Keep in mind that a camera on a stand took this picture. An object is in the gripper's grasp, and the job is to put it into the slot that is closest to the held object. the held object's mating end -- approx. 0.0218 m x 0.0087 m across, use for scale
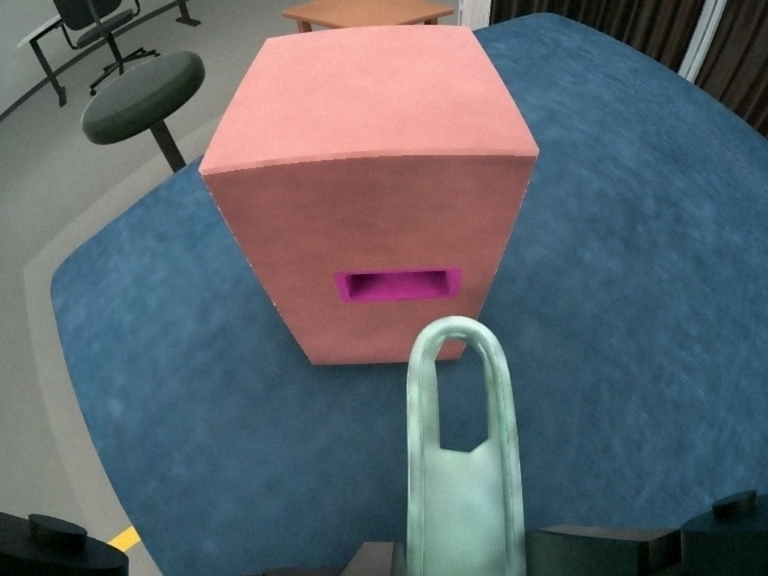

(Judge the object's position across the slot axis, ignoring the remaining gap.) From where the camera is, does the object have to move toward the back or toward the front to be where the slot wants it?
back
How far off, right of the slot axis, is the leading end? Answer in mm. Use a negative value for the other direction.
+11.5
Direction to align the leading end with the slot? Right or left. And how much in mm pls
left, 11.5 mm
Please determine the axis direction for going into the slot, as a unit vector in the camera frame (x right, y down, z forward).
[-0.03, -0.86, 0.51]
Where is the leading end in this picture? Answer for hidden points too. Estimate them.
x=452, y=322
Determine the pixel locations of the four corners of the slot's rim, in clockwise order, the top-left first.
x=343, y=274, x=453, y=270, x=448, y=296, x=350, y=300
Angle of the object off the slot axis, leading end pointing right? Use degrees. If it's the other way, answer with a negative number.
+1
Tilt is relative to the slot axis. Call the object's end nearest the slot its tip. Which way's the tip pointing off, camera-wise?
Away from the camera.
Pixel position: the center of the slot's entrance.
x=399, y=286
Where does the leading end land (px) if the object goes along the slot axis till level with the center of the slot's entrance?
x=446, y=279
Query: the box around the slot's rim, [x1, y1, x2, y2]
[343, 270, 453, 300]
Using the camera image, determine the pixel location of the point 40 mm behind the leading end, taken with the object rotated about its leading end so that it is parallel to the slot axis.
x=469, y=507
